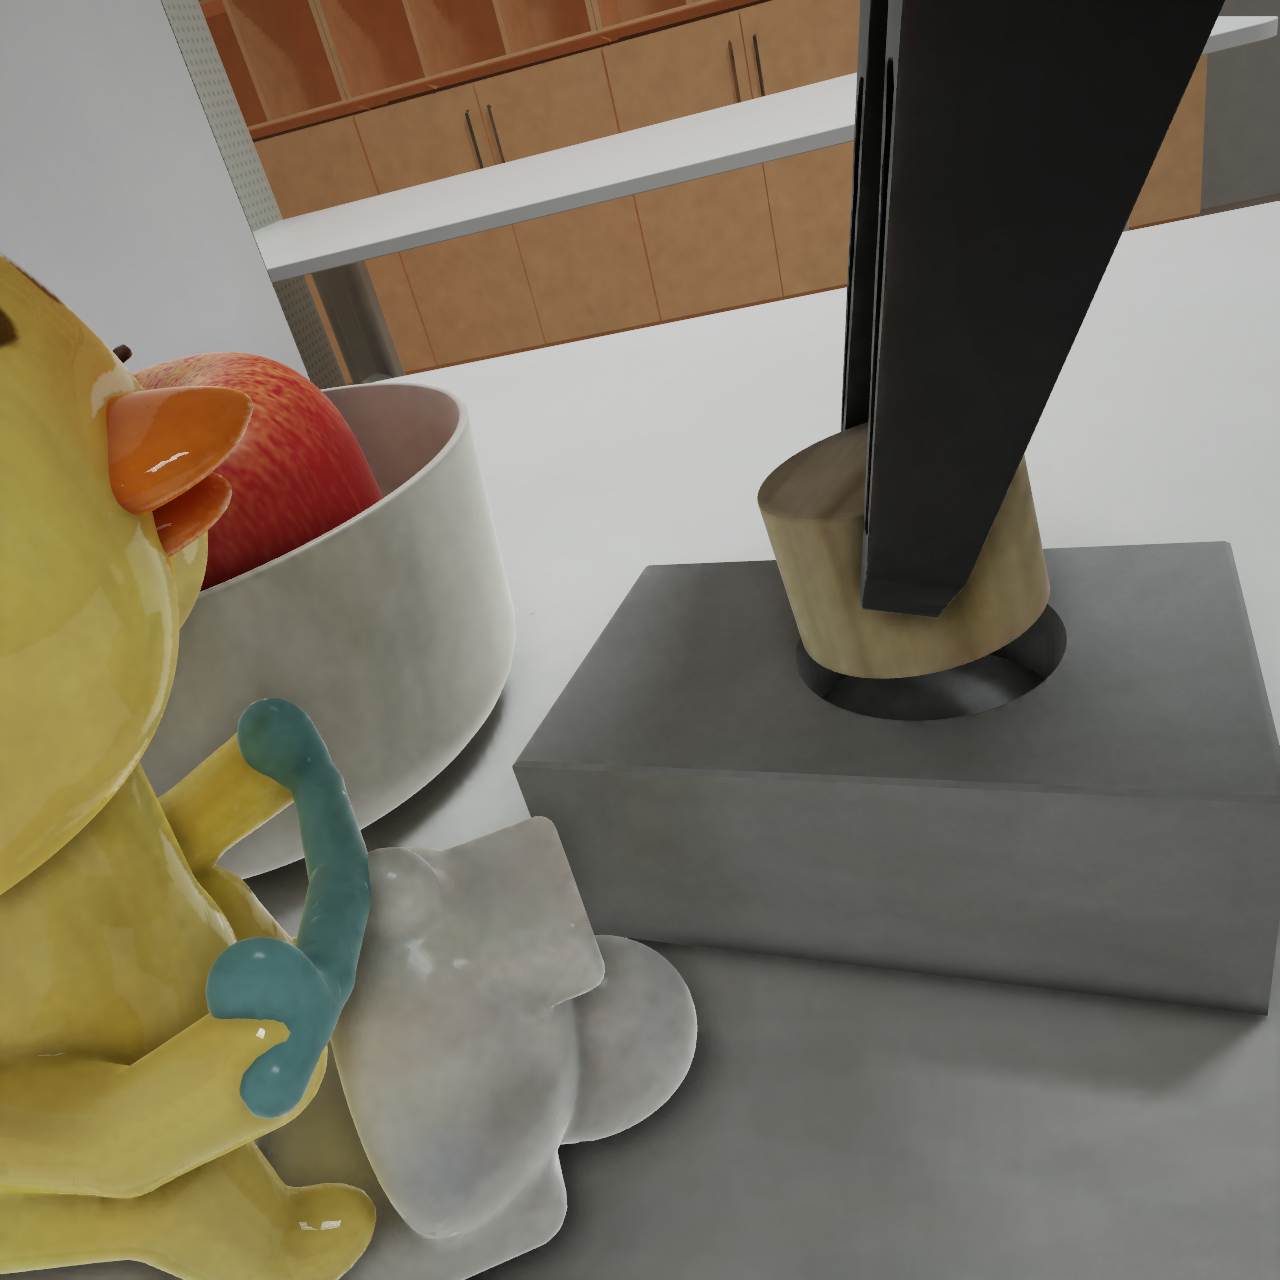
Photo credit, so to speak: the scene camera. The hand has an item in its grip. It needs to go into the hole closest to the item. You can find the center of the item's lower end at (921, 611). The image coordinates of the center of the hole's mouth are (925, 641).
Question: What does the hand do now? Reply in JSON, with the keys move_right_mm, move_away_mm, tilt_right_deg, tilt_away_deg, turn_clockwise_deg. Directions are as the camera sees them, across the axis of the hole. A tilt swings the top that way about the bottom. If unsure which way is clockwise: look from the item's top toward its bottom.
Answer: {"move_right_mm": 0.1, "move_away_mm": 0.5, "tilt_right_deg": 7, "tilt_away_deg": -3, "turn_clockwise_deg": 0}
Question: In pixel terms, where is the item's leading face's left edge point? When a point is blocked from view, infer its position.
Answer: (803, 636)
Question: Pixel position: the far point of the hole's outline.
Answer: (918, 577)
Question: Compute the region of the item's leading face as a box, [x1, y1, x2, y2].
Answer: [803, 552, 1049, 680]
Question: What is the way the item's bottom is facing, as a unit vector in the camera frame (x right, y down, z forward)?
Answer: [0.34, 0.84, 0.42]
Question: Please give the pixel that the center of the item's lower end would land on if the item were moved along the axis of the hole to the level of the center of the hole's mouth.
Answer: (924, 643)
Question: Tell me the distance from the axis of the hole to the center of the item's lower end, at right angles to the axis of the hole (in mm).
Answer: 0
